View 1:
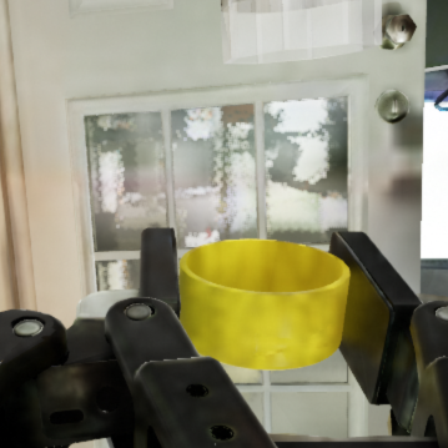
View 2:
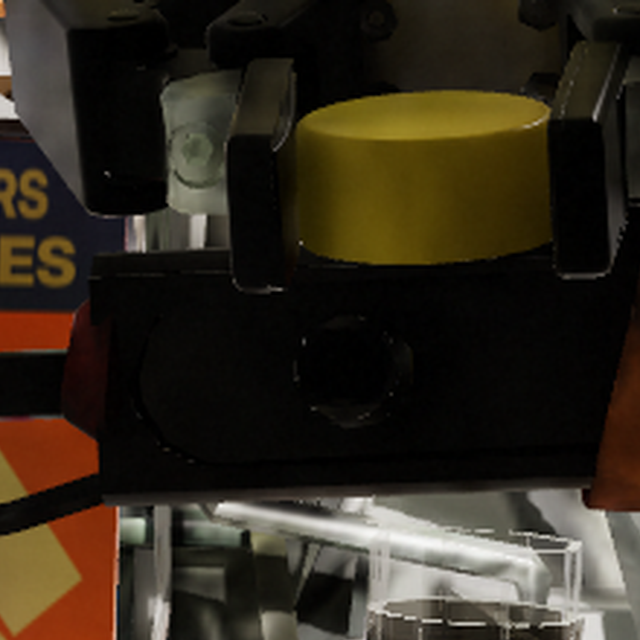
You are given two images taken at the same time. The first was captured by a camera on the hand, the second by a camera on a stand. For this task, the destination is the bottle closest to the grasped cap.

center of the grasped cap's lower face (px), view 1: (263, 263)
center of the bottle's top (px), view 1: (299, 55)
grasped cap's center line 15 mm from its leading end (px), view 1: (258, 330)
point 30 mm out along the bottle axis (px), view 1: (302, 214)
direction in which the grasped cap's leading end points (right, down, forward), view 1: [0.00, -0.93, -0.38]
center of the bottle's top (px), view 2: (477, 539)
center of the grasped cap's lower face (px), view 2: (431, 236)
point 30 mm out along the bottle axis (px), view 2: (487, 312)
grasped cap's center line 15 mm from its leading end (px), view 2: (425, 123)
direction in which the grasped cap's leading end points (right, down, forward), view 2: [0.05, 0.96, 0.26]
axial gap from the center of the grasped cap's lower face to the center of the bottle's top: 40 mm
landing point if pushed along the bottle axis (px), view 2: (419, 539)
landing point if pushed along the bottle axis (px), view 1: (257, 60)
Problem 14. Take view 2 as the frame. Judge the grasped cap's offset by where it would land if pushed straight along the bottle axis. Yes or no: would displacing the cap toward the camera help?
No
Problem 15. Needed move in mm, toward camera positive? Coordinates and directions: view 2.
-3 mm
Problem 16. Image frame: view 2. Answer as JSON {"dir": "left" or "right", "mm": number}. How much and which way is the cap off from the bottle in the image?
{"dir": "left", "mm": 8}
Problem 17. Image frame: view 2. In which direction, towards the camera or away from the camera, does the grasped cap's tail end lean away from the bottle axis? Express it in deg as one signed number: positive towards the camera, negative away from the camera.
9.3
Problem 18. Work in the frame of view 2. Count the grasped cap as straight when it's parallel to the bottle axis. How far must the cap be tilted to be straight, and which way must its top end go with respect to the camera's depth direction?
9.3 degrees, top end away from the camera
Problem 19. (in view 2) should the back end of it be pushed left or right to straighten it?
right
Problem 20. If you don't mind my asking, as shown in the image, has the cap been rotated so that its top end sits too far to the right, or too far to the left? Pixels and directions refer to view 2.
Its top end sits 5.2° too far to the left.
